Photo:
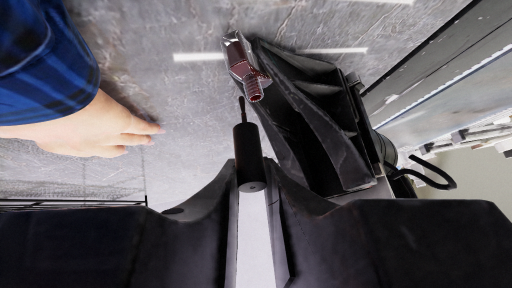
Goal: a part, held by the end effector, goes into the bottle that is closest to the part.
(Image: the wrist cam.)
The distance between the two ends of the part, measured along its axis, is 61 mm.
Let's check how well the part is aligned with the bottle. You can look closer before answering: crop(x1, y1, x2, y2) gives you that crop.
crop(180, 70, 280, 170)
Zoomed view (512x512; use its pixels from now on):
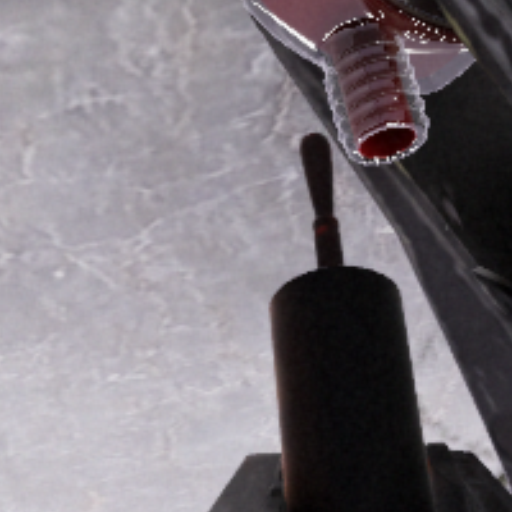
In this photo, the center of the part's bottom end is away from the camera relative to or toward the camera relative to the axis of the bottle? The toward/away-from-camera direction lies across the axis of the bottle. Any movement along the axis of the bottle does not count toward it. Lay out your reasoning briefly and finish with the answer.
Leading end at [314, 139], bottle at [387, 143]
Gap along the axis ≈ 1.3 mm
Pushed straight in, it lands at [312, 130]
Its miss has a component of 29.6 px toward the camera
Scale that way ≈ 3.79 px/mm
Offset = 29.6 / 3.79 = 7.8 mm
Final answer: Toward
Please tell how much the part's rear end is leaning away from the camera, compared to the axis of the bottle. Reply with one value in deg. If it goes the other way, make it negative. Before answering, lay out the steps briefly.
If it were straight, the part would be seen about 62° from end-on
It's seen about 48° from end-on
Its rear end leans 62 - 48 = 14° toward the camera, so its leading end points away from the camera
Final answer: -14
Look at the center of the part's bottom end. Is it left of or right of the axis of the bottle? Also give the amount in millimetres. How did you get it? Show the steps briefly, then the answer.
Leading end at [314, 139], bottle at [387, 143]
Gap along the axis ≈ 1.3 mm
Pushed straight in, it lands at [312, 130]
Its miss has a component of 70.6 px left
Scale that way ≈ 7.92 px/mm
Offset = 70.6 / 7.92 = 8.9 mm
Final answer: Left, 8.9 mm
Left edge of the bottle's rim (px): [359, 149]
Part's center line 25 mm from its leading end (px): [334, 305]
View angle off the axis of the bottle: 63 deg
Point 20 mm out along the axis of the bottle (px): [422, 283]
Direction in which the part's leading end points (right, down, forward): [-0.12, -0.85, 0.52]
